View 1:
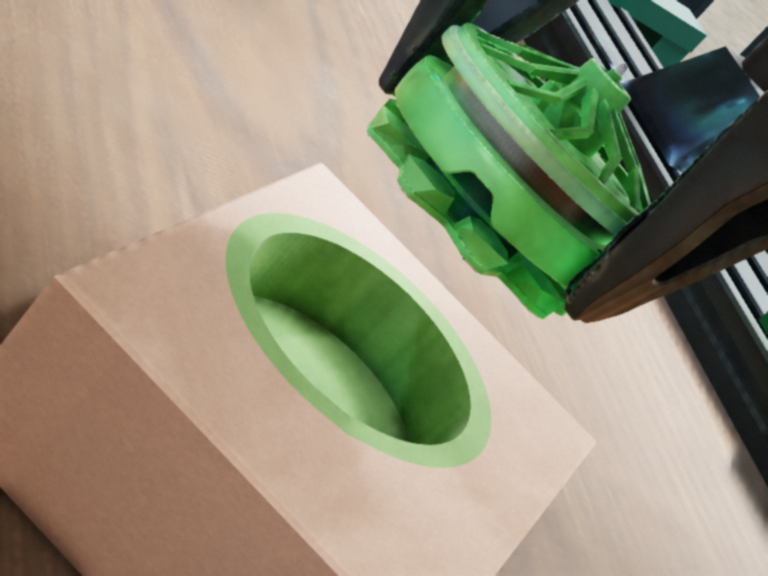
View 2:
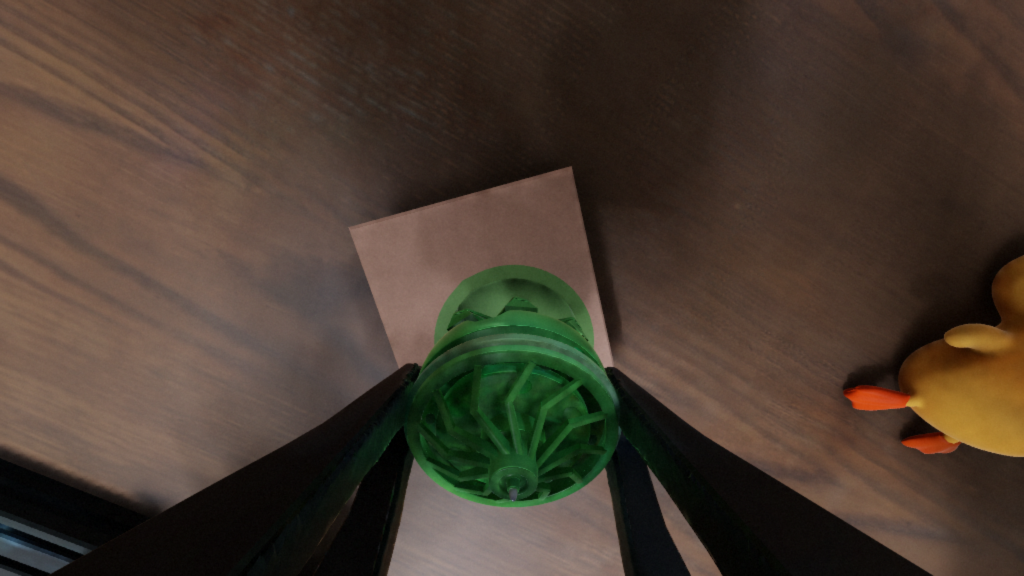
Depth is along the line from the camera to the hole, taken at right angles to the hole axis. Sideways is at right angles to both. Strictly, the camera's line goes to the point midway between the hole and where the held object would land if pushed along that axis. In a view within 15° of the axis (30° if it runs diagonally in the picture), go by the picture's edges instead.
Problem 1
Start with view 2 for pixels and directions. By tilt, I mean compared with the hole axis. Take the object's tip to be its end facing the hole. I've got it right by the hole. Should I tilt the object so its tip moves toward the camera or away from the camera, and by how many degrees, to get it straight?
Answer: Tip away from the camera, 12°

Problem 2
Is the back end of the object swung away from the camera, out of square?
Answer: Yes

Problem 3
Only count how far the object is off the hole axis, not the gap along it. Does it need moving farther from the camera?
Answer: Yes.

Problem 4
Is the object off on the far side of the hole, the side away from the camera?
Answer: No
